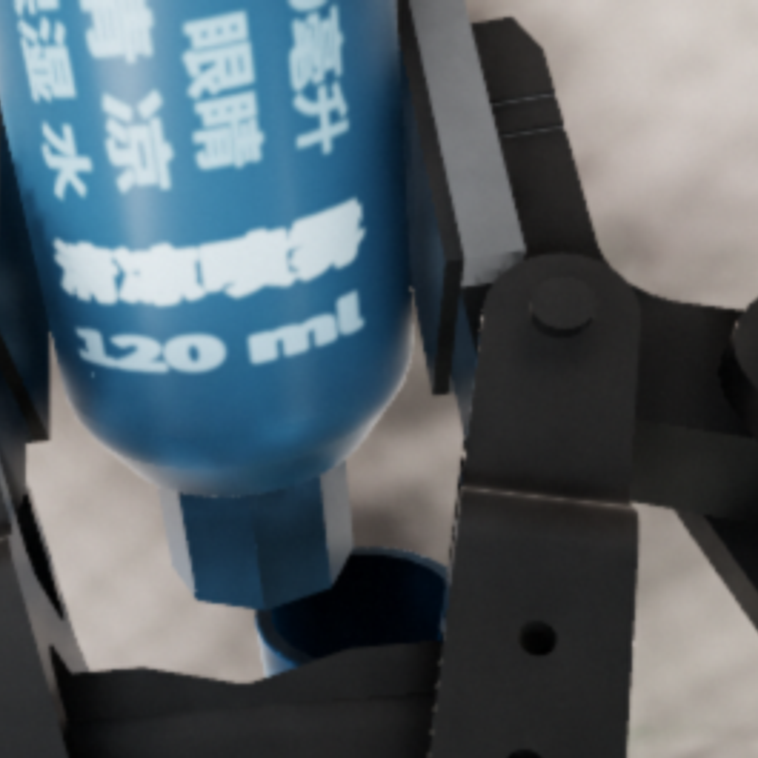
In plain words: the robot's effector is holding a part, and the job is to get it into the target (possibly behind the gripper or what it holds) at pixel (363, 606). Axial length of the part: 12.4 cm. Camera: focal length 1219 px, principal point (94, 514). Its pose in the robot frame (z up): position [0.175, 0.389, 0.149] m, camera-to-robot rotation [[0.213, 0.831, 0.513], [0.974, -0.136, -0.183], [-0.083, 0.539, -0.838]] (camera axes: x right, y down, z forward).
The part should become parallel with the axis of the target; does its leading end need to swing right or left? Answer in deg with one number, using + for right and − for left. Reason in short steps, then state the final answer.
Leading end at (261, 557)
50 mm back along its center line: (207, 160)
If it were straight, that would be at (219, 158)
The difference has a component of 12.0 px left
At about 9.78 px/mm, that's 12.0 / 9.78 = 1.2 mm
Its back end leans asin(1.2 / 50) = 1° that way, so its leading end points right
Answer: -1
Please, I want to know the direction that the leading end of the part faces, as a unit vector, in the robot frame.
[1.00, -0.03, 0.00]
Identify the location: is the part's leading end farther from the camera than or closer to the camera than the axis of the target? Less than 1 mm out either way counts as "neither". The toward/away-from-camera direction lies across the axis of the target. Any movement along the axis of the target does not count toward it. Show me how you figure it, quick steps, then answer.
Leading end at (261, 557), target at (363, 606)
Gap along the axis ≈ 11.0 mm
Pushed straight in, it lands at (269, 627)
Its miss has a component of 14.0 px closer to the camera
Scale that way ≈ 4.74 px/mm
Offset = 14.0 / 4.74 = 3.0 mm
Answer: Closer
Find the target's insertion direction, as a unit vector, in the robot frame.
[1.00, -0.05, 0.00]
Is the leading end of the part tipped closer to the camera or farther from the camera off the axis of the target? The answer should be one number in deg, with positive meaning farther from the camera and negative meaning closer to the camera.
0
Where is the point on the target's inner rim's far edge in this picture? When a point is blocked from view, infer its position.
(356, 554)
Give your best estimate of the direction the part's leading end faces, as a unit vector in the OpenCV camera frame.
[0.18, 0.83, 0.52]
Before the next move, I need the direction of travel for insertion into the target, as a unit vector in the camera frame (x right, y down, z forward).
[0.16, 0.84, 0.52]
